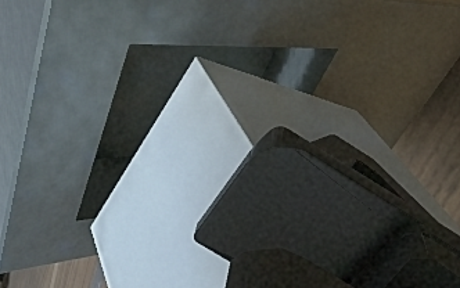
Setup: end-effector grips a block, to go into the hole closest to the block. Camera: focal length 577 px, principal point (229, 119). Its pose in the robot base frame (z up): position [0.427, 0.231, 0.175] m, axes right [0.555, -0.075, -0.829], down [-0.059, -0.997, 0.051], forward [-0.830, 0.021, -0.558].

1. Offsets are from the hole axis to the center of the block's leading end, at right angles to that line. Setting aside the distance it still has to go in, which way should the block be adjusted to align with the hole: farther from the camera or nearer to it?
Nearer
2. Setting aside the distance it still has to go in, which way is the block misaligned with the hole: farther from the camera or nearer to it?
Farther
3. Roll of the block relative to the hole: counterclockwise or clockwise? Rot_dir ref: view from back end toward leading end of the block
clockwise
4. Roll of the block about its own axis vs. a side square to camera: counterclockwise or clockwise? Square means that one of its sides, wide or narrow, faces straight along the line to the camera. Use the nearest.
counterclockwise
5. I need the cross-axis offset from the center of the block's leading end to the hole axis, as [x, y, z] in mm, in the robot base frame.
[2.7, 2.5, 4.5]
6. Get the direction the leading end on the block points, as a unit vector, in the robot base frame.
[-0.75, 0.66, -0.10]
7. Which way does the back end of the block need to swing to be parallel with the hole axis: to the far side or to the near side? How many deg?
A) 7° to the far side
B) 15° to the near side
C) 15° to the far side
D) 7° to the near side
A
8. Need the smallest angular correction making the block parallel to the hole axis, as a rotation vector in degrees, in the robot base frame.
[4, 4, -5]
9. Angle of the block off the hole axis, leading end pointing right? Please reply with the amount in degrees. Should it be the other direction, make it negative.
1
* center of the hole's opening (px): (206, 135)
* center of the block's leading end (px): (229, 166)
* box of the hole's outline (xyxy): [75, 43, 338, 221]
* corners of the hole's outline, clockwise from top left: (129, 43), (338, 48), (255, 193), (75, 221)
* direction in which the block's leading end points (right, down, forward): [-0.38, -0.62, 0.69]
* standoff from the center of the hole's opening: 10.6 mm
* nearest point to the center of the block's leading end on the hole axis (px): (221, 159)
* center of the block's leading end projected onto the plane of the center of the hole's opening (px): (214, 142)
